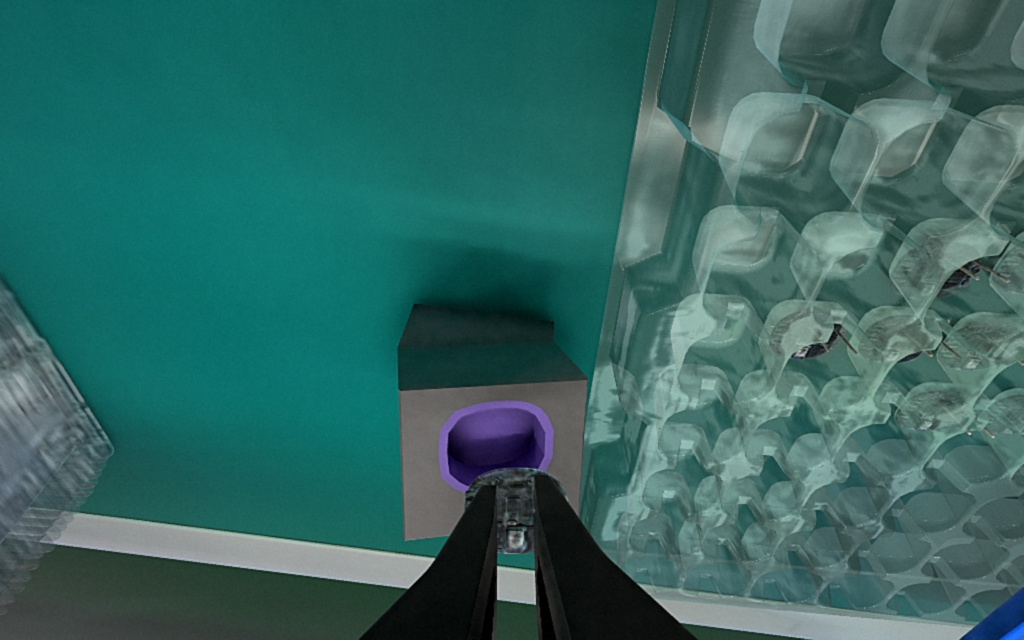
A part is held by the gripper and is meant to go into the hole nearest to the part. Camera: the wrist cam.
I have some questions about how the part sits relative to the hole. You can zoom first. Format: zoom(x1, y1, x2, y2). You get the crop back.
zoom(330, 350, 620, 640)
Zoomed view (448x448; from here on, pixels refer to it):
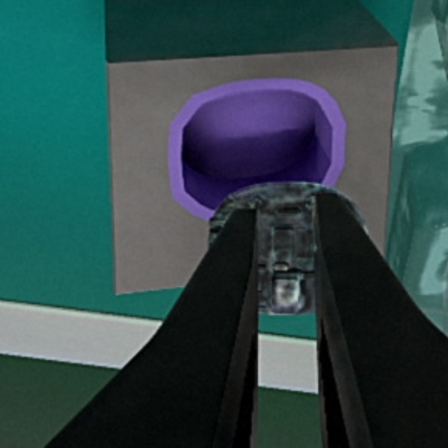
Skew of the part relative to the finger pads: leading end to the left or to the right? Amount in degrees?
0°
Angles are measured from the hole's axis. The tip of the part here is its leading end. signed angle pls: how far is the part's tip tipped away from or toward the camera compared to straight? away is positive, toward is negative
+12°
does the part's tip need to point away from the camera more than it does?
no
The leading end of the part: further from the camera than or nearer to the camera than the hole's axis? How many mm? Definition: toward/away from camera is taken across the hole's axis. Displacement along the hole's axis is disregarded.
0.4 mm nearer
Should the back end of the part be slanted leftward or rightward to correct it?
It should be slanted rightward.
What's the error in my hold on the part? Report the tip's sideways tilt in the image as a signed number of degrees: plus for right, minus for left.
9°
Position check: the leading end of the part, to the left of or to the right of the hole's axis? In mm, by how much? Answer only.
0.8 mm left
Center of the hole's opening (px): (257, 152)
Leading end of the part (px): (286, 247)
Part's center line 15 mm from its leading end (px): (287, 301)
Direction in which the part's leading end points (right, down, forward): [0.00, -0.13, 0.99]
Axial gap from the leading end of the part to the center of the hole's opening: 29.3 mm
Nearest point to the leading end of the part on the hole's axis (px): (292, 247)
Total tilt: 15°
